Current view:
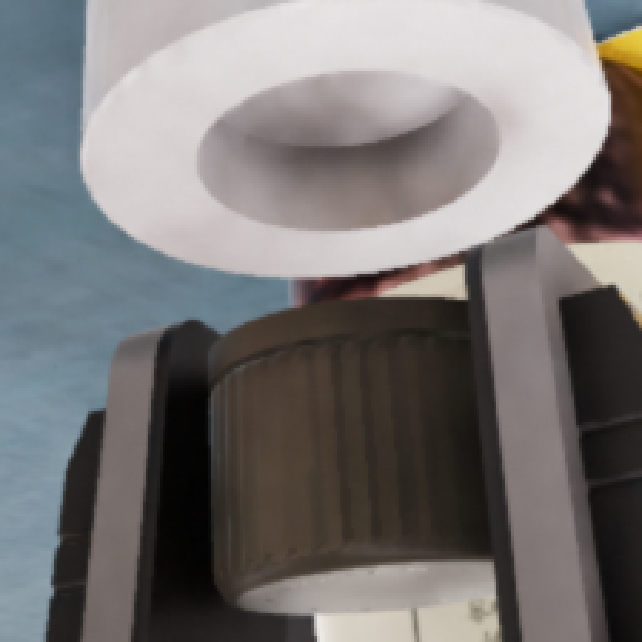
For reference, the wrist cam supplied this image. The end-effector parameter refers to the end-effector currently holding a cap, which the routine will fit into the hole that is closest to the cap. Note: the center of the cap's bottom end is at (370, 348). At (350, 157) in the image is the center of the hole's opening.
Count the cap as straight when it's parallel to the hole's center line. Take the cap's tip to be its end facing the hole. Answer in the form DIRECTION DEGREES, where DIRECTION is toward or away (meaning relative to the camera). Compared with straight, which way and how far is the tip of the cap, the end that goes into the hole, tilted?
toward 6.8
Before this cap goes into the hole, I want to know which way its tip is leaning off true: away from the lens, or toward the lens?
Toward the lens
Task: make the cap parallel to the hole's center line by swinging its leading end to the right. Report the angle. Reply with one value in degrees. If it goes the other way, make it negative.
-1.8
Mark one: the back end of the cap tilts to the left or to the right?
left
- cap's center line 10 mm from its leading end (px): (379, 464)
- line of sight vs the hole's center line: 60.1°
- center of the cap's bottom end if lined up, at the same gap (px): (372, 350)
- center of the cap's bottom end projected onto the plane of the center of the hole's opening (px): (349, 155)
